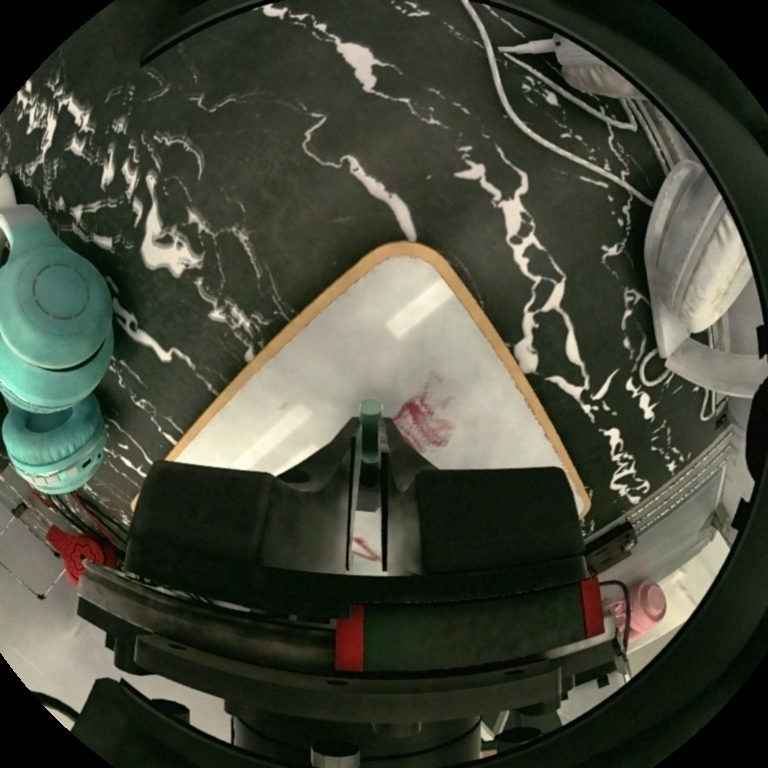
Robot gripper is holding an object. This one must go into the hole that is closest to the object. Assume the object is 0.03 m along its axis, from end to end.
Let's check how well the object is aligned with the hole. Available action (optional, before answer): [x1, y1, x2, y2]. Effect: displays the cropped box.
[310, 410, 430, 530]
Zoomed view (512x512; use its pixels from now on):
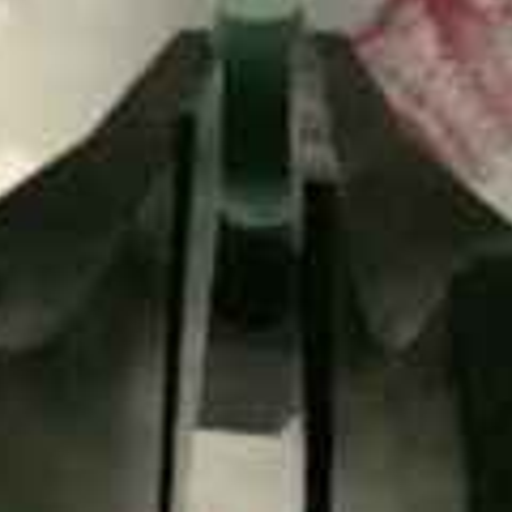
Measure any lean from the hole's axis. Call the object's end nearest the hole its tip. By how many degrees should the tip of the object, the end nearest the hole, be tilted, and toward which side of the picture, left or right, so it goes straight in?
5° to the left
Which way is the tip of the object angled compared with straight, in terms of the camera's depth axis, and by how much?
Toward the camera, 12°
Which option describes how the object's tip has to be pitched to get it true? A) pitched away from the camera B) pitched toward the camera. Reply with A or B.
A
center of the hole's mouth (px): [252, 279]
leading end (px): [260, 191]
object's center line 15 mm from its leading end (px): [260, 93]
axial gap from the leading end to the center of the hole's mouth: 20.9 mm
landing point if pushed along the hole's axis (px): [250, 278]
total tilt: 13°
